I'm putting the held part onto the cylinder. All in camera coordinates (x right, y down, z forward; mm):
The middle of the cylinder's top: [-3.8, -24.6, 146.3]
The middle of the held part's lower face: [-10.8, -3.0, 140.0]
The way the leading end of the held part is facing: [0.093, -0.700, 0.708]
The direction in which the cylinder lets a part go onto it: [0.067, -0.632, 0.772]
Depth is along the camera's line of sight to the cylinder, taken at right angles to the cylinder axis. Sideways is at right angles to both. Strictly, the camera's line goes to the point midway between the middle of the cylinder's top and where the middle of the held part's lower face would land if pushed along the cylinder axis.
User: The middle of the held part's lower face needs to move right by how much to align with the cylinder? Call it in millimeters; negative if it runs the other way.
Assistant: 3.2

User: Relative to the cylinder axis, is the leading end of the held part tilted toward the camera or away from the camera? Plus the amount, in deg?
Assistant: Toward, 5.6°

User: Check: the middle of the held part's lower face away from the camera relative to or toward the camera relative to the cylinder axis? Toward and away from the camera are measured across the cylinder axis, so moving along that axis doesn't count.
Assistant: Away

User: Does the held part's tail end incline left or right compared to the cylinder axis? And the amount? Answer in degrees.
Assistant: Left, 0.5°
